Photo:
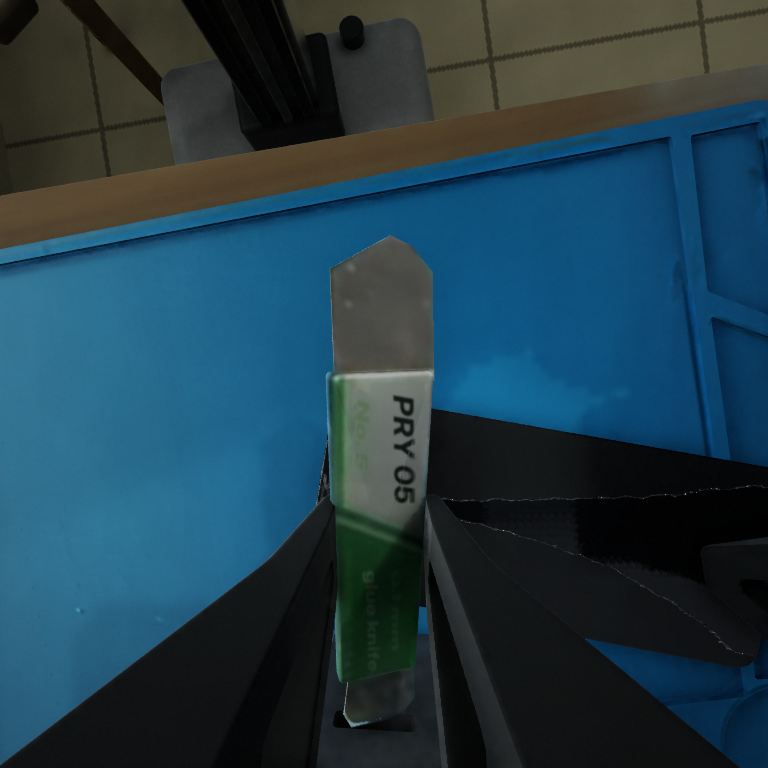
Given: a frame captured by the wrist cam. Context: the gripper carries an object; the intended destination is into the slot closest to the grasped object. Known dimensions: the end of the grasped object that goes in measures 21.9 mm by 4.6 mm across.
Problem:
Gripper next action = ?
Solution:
Swing the object's tail end 14° to the far side, pivoting on its leading end. Turn it 22° clockwise, as seen from its tail end. Move the object 2 mm to the far side. Then guide it straight in.
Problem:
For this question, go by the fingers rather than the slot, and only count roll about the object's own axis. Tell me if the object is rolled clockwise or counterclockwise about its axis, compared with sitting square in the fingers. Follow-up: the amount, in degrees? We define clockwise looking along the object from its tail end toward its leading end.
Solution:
19° counterclockwise
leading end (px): (377, 722)
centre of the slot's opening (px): (376, 720)
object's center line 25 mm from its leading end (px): (379, 650)
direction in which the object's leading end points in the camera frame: [-0.02, 0.96, 0.30]
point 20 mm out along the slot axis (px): (377, 651)
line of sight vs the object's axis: 37°
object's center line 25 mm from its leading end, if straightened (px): (379, 633)
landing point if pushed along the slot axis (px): (377, 726)
